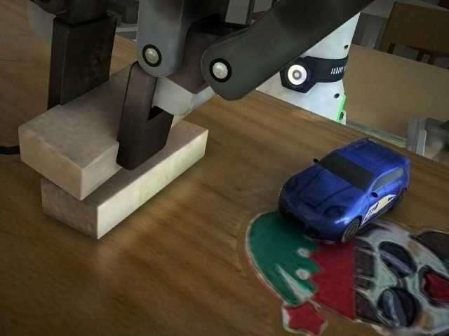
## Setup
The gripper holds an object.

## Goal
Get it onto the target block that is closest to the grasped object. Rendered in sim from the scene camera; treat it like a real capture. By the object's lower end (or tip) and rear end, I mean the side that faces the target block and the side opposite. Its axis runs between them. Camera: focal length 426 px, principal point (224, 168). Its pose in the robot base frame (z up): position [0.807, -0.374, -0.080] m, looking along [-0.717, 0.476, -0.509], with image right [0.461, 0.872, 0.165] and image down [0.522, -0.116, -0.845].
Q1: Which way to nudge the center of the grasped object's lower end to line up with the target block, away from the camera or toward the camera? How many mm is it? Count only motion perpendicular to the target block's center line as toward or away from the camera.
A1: Away, 5 mm

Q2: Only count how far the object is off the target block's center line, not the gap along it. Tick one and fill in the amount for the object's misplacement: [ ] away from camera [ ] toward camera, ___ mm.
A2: Toward camera, 5 mm

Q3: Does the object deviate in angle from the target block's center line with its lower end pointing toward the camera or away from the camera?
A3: Away

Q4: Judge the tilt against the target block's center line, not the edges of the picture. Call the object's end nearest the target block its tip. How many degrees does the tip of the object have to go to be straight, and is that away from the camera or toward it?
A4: 15°, toward the camera

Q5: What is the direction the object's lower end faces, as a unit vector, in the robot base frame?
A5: [-0.26, 0.02, -0.97]

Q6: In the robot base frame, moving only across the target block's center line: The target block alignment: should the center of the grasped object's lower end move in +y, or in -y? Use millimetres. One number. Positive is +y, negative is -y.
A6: 6

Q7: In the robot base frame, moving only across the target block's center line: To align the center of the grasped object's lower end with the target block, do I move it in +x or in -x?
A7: -x

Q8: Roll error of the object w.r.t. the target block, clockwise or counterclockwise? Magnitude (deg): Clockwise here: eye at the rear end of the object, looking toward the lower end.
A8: 0°

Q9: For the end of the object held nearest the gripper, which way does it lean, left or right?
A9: right

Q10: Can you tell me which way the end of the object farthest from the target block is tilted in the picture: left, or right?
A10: Right

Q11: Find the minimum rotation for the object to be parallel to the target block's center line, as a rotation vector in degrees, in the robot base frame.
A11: [-1, -15, 0]

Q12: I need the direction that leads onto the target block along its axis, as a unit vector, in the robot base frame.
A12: [0.00, 0.00, -1.00]

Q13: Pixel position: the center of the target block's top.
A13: (137, 149)

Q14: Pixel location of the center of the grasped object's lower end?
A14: (127, 125)

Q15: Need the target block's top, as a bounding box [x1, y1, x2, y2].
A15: [38, 111, 210, 207]

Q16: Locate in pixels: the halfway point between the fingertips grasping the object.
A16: (107, 135)

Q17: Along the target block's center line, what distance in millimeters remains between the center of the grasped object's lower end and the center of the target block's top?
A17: 13 mm

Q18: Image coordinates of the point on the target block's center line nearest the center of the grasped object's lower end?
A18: (139, 120)

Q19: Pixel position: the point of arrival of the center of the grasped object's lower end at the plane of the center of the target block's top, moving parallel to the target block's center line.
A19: (126, 155)
